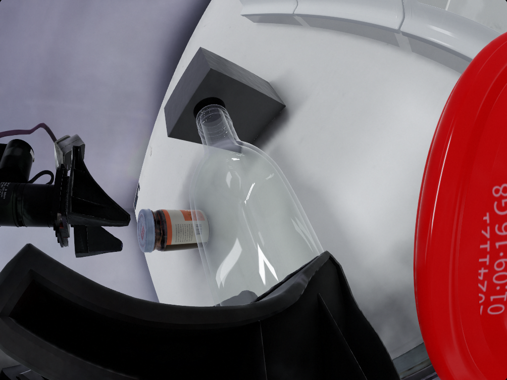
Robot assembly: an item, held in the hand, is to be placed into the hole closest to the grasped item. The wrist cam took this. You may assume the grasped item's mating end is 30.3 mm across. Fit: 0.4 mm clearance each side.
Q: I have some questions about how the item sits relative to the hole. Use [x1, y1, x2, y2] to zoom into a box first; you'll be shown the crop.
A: [130, 70, 300, 240]
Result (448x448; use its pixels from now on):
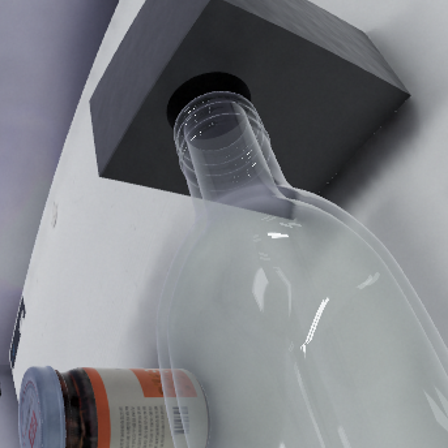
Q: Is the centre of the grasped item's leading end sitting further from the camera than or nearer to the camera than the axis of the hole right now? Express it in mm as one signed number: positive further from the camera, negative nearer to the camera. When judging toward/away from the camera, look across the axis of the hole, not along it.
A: -0.2
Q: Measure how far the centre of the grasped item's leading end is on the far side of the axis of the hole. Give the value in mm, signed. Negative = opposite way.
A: -0.2
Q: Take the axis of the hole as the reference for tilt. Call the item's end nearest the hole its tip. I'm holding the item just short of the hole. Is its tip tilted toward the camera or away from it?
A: Away from the camera.
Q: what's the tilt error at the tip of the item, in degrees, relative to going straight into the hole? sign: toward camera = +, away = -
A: -5°
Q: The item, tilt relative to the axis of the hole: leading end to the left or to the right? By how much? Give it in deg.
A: 0 degrees
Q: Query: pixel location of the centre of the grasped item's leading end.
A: [215, 124]
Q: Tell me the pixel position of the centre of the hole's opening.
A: [209, 107]
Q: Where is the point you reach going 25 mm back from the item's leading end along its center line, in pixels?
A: [231, 169]
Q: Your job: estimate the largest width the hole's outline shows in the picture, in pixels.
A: 87
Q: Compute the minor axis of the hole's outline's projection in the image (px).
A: 64
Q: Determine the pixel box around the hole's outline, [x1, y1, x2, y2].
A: [166, 72, 251, 139]
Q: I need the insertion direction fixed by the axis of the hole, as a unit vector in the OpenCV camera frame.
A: [-0.34, -0.83, 0.44]
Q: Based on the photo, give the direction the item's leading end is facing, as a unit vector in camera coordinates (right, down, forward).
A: [-0.33, -0.80, 0.51]
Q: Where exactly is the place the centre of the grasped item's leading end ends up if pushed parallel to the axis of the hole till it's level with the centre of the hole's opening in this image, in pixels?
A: [208, 106]
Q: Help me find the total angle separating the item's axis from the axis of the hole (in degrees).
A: 5
